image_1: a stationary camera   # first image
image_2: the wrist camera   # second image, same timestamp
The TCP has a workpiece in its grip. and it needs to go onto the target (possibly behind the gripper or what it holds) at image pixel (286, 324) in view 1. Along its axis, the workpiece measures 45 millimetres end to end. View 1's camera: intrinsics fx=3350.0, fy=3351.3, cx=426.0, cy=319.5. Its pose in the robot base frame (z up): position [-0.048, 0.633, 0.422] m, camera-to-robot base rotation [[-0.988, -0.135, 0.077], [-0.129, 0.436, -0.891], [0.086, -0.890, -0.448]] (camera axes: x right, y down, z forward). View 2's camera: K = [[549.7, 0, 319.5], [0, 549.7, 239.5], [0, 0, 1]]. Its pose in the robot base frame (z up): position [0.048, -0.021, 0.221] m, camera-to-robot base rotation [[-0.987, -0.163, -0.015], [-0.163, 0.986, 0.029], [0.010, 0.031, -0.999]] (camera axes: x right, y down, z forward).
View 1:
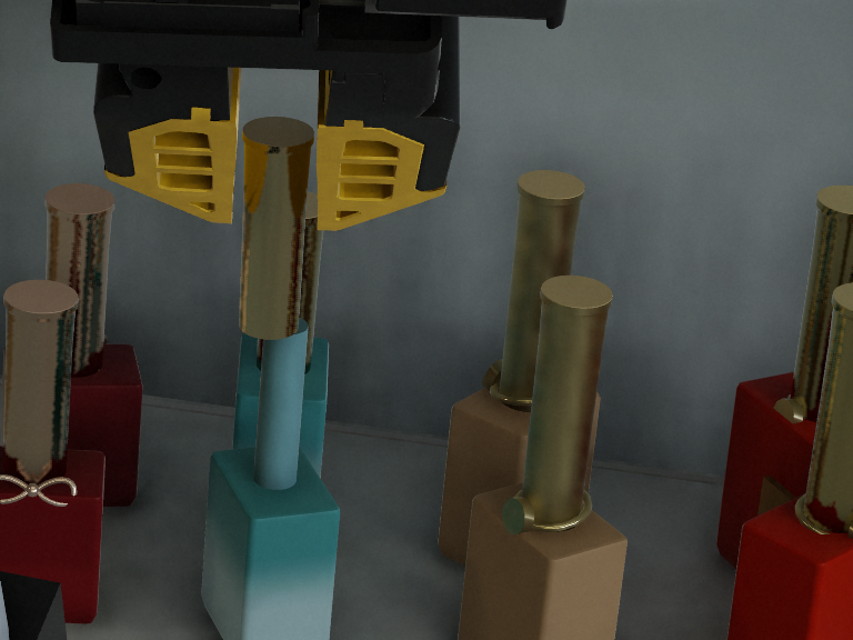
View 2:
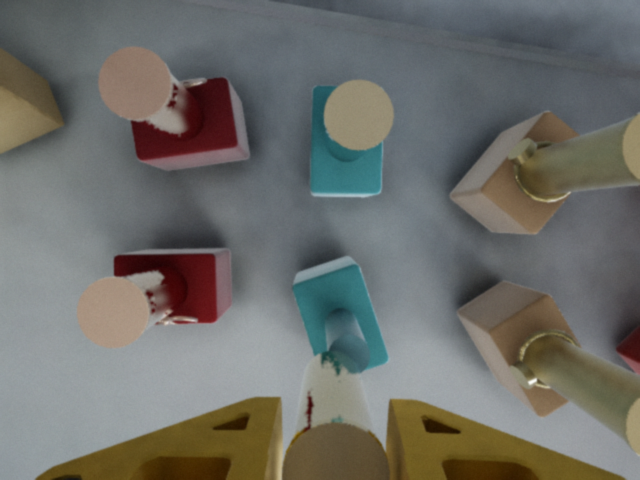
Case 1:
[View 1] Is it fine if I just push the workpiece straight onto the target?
No. Move the workpiece 4 mm right and 5 mm farther from the camera. Then push it straight on.
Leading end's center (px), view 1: x=268, y=326
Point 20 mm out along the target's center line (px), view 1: x=292, y=239
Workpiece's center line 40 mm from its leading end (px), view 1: x=277, y=152
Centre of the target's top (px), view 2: x=349, y=355
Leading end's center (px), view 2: x=332, y=379
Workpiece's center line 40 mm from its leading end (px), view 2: x=335, y=460
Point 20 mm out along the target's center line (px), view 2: x=356, y=382
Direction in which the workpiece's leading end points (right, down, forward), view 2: [0.01, -0.04, 1.00]
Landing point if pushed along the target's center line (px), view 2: x=331, y=377
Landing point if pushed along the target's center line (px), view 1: x=268, y=333

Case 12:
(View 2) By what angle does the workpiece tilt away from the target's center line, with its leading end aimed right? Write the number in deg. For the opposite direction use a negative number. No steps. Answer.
1

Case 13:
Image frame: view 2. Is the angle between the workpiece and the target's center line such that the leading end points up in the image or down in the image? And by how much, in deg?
0°
